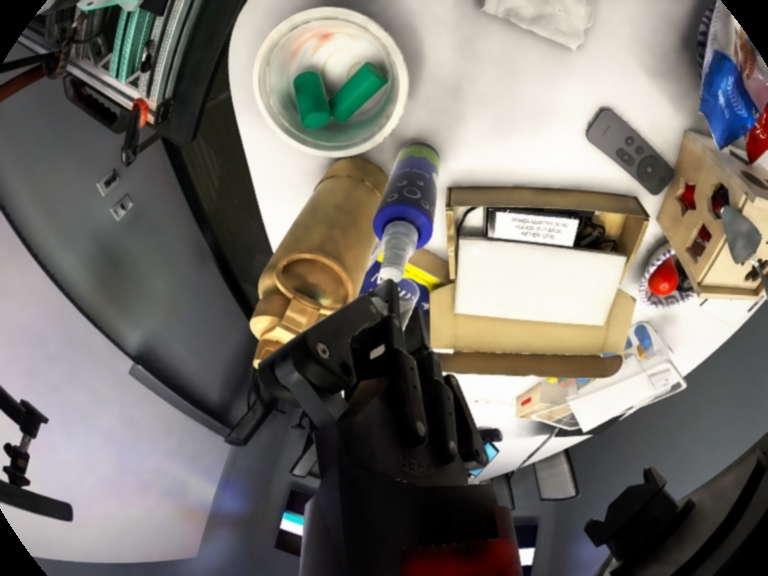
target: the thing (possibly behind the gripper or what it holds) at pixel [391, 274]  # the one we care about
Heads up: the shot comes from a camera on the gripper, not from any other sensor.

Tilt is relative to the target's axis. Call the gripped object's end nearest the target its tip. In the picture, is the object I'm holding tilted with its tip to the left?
No

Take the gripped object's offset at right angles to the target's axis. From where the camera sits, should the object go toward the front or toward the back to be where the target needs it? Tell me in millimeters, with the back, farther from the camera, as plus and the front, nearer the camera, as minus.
+7.3 mm

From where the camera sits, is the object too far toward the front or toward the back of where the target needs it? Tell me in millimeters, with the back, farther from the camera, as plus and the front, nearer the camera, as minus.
-7.3 mm

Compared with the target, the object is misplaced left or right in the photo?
Right

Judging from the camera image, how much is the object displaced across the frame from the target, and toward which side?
7.9 mm toward the right

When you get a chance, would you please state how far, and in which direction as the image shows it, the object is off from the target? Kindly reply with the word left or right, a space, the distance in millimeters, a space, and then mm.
right 7.9 mm
